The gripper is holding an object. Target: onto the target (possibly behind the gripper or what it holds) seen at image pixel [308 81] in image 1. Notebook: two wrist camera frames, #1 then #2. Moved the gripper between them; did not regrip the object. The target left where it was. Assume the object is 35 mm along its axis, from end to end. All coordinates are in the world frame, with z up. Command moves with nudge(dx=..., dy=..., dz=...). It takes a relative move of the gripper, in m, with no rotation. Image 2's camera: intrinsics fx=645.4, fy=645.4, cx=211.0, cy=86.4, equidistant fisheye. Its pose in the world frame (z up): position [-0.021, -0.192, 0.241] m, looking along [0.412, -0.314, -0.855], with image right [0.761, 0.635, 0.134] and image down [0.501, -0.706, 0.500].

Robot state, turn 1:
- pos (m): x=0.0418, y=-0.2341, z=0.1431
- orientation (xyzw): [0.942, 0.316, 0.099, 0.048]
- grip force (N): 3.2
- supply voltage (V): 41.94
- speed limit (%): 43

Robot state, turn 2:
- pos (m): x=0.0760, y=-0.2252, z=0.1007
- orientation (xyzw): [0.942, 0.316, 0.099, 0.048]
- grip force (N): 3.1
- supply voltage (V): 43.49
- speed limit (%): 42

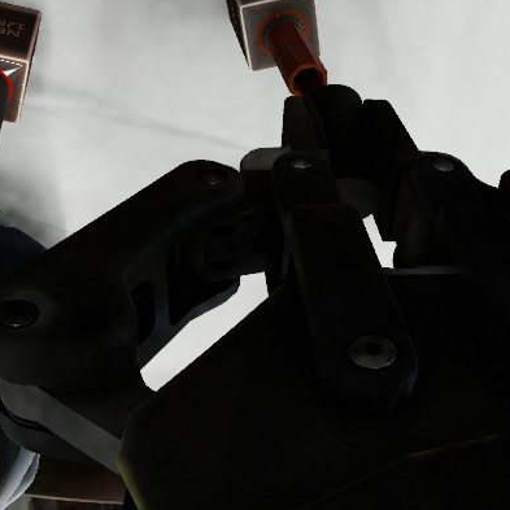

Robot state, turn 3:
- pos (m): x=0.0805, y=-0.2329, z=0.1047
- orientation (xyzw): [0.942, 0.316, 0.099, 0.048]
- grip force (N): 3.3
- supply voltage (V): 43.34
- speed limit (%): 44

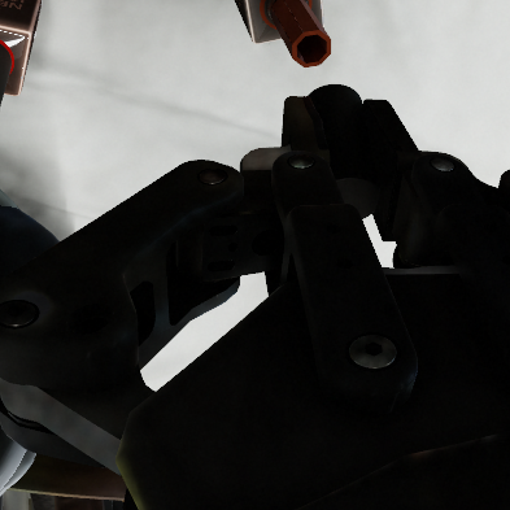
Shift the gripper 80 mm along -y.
nudge(dx=0.0000, dy=-0.0800, dz=0.0000)

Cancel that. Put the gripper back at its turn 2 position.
nudge(dx=-0.0045, dy=0.0077, dz=-0.0040)
